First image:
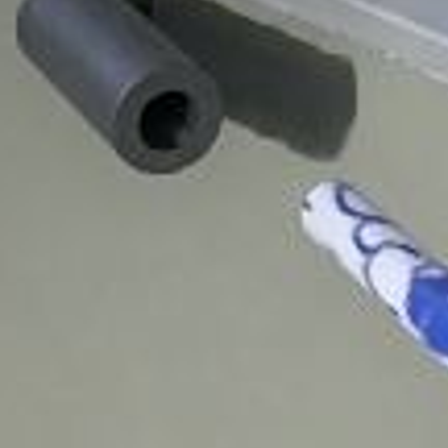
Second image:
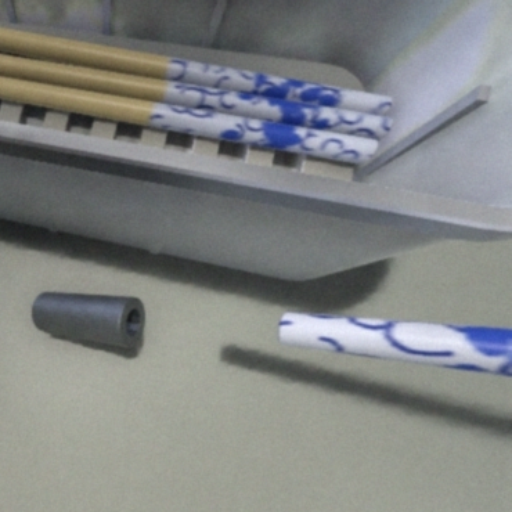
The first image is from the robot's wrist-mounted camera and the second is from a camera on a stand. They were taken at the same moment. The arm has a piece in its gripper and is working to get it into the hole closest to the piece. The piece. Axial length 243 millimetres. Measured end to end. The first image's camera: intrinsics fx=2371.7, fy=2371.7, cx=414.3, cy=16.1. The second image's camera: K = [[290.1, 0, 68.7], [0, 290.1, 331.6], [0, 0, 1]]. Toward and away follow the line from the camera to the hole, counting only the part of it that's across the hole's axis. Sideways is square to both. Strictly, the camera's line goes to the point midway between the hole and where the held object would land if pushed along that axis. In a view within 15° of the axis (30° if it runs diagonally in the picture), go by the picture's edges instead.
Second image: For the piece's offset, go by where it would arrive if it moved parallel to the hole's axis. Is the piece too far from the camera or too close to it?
Too far from the camera, by 5 mm.

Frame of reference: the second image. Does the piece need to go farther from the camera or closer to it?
Closer to the camera, by 5 mm.

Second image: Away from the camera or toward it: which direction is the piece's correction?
Toward the camera.

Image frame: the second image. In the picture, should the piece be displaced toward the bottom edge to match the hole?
Yes

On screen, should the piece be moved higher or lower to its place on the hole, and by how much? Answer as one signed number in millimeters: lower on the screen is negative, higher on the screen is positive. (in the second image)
-3 mm

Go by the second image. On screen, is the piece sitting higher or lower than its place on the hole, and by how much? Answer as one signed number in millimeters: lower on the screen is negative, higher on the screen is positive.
+3 mm
